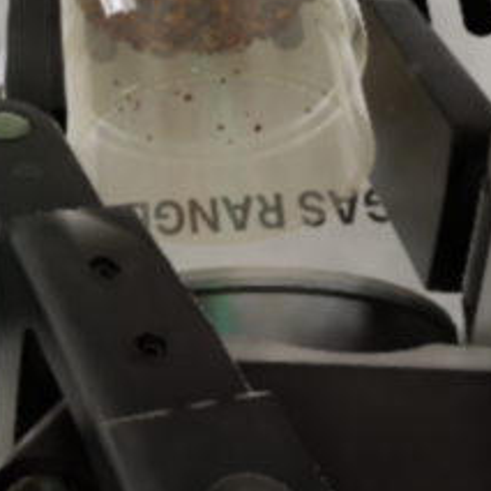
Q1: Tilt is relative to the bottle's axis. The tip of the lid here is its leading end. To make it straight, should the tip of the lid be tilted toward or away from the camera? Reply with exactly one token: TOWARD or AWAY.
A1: AWAY
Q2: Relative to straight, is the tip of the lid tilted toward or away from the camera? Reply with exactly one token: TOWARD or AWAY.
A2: TOWARD
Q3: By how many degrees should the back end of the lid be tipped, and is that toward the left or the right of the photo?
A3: 2°, toward the right.
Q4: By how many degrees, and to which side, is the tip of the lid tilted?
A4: 2° to the right
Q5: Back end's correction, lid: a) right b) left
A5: a
